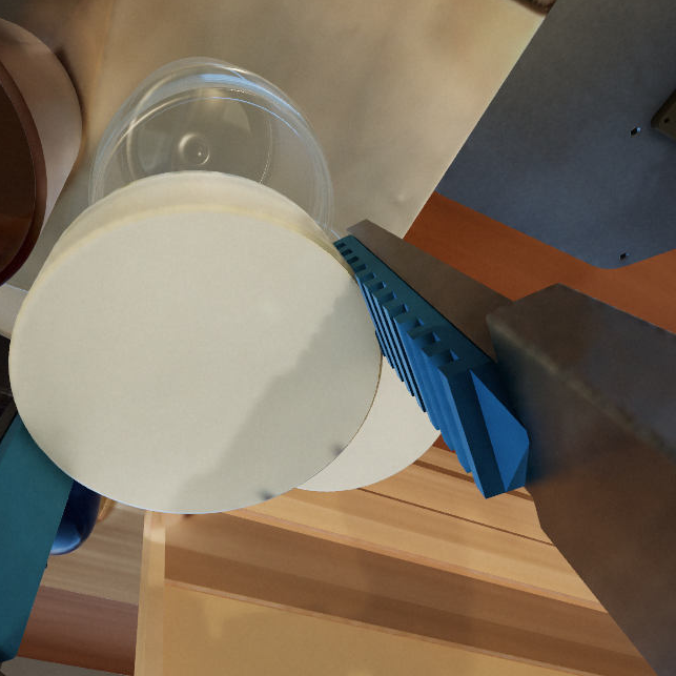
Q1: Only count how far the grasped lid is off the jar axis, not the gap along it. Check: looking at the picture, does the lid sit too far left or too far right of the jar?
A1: Too far left
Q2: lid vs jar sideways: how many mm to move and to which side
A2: 7 mm, right
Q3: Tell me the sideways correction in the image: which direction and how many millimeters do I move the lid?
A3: Right, 7 mm
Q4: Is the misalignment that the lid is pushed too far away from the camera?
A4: Yes
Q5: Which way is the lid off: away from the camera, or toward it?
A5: away
